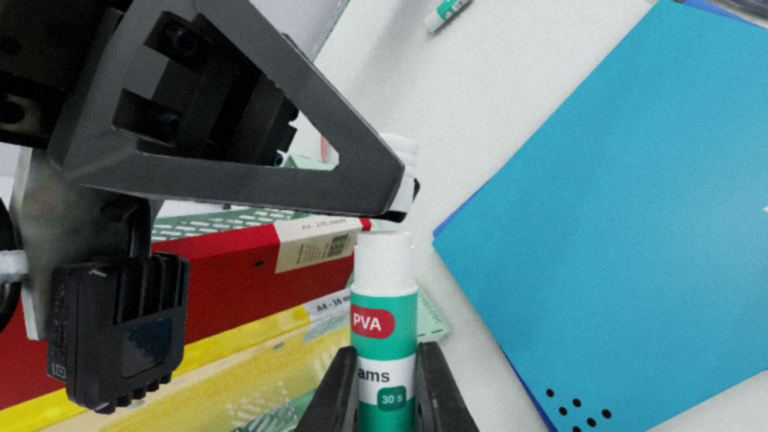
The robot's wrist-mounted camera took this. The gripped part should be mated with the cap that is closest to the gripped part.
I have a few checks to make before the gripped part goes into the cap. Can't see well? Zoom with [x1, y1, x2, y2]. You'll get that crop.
[260, 110, 580, 430]
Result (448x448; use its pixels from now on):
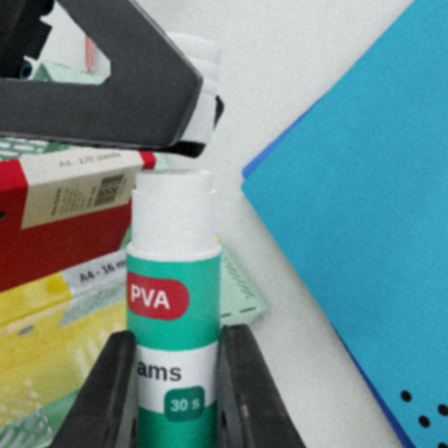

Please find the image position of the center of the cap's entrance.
[164, 138]

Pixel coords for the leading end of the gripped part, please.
[174, 171]

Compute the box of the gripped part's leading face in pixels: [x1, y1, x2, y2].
[135, 169, 212, 173]

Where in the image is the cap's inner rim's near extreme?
[163, 137]

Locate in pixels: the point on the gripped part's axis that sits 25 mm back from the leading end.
[173, 292]

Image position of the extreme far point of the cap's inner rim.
[164, 139]

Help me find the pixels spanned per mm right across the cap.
4.8

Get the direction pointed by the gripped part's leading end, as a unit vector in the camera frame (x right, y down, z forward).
[0.01, -1.00, -0.01]

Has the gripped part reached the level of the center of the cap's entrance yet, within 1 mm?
No

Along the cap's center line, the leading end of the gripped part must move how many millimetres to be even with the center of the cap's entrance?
6.5 mm

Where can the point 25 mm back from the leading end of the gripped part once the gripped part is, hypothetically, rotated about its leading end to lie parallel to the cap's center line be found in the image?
[159, 291]

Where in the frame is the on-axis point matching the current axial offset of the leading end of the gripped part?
[160, 169]

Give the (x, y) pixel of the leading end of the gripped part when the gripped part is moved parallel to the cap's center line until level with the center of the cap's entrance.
[178, 139]

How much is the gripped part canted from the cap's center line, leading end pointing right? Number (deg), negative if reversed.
-6

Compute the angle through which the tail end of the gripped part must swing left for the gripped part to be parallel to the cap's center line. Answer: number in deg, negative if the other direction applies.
6

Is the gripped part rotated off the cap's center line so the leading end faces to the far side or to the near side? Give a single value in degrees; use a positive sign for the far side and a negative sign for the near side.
0
